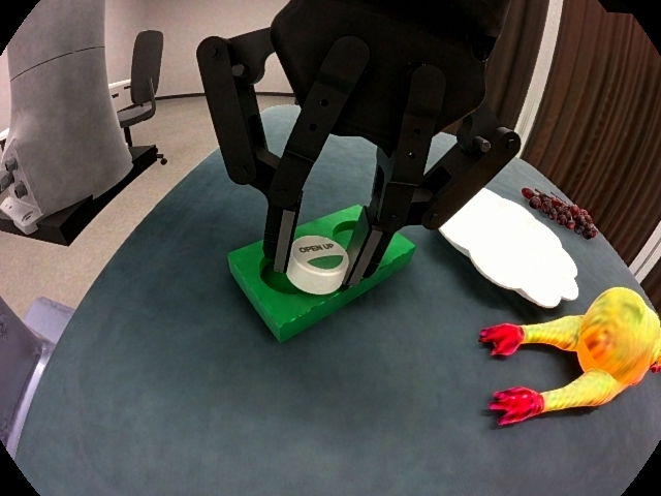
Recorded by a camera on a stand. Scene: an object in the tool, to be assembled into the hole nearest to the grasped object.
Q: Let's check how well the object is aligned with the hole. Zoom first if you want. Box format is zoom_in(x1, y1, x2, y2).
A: zoom_in(210, 170, 430, 390)
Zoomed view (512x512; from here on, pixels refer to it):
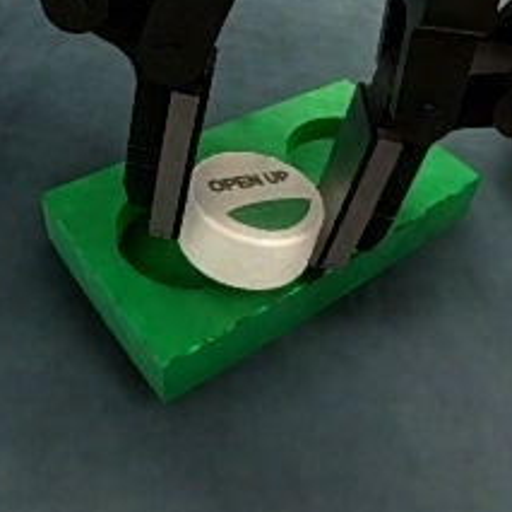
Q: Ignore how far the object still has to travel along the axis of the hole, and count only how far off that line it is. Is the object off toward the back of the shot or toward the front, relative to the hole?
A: Toward the front
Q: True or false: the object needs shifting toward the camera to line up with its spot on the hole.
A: False
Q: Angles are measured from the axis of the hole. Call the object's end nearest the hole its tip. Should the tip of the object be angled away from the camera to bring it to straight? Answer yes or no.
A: yes
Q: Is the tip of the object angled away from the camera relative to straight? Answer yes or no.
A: no
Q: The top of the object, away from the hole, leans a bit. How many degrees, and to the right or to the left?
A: 7.6° to the right
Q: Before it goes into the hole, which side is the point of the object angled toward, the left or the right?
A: It's angled toward the left.
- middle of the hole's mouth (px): (191, 228)
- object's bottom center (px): (243, 238)
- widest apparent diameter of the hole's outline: 153 px
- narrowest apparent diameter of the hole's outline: 111 px
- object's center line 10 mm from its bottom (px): (253, 206)
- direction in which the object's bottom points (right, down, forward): [-0.26, 0.77, 0.59]
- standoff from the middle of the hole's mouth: 3 mm
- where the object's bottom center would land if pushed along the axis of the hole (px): (242, 246)
